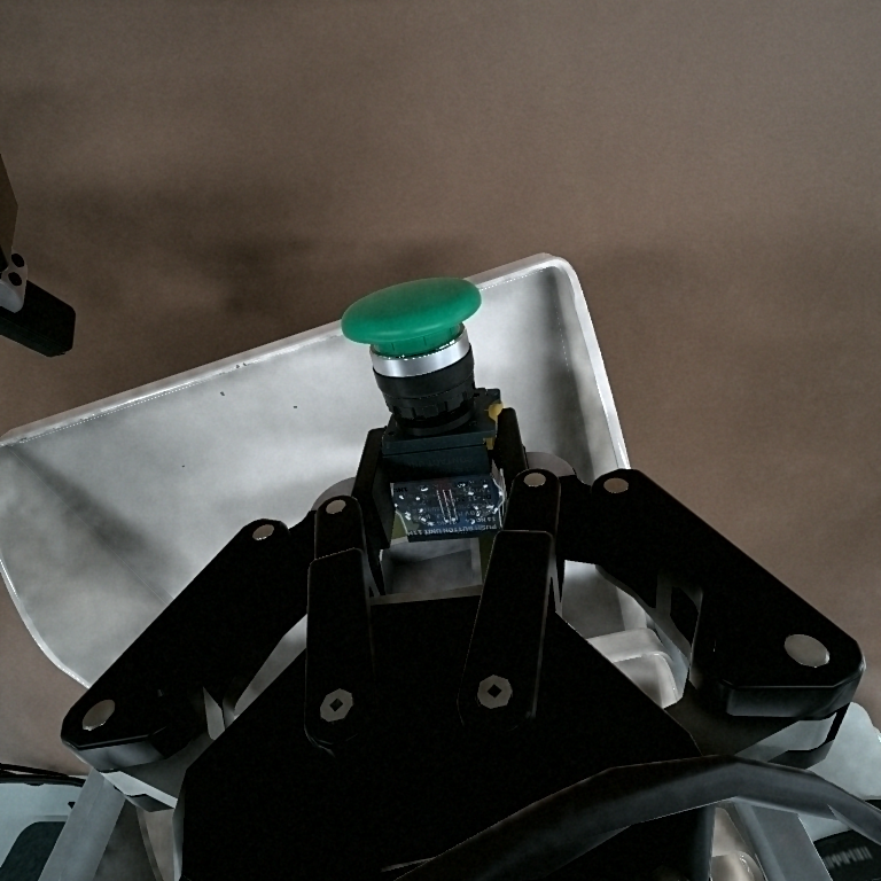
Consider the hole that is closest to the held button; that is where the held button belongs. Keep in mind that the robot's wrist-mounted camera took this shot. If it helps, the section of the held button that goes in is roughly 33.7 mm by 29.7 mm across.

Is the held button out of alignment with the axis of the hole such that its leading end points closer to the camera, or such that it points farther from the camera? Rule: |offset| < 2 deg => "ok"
ok
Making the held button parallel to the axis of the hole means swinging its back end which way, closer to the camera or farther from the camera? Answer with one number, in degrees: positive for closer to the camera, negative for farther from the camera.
1
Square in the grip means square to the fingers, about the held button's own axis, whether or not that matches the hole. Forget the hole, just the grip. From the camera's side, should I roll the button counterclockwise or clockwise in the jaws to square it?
counterclockwise
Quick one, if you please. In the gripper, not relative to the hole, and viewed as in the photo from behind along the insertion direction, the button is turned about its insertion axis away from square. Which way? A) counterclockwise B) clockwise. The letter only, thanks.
B
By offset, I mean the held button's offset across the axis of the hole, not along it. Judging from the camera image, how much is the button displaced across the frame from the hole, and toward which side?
20 mm toward the right
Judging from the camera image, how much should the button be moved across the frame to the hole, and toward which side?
20 mm toward the left
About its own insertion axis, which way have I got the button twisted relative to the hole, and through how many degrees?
Clockwise, through 5 degrees.
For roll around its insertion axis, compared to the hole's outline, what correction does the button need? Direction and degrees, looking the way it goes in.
Counterclockwise 5°
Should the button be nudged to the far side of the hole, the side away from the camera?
No
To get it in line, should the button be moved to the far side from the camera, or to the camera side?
To the camera side, 6 mm.
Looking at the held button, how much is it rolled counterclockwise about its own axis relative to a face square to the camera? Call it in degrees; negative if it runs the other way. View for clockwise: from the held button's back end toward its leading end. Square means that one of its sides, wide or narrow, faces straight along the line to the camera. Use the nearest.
-13
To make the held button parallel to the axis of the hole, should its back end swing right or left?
Left
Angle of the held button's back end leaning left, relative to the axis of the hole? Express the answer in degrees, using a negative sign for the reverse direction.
-8
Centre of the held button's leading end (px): (458, 510)
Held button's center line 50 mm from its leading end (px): (428, 386)
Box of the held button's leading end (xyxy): [408, 481, 503, 543]
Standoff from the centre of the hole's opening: 12 mm
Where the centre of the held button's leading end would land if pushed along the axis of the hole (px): (468, 533)
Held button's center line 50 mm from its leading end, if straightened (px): (407, 395)
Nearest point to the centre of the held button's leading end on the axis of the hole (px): (412, 546)
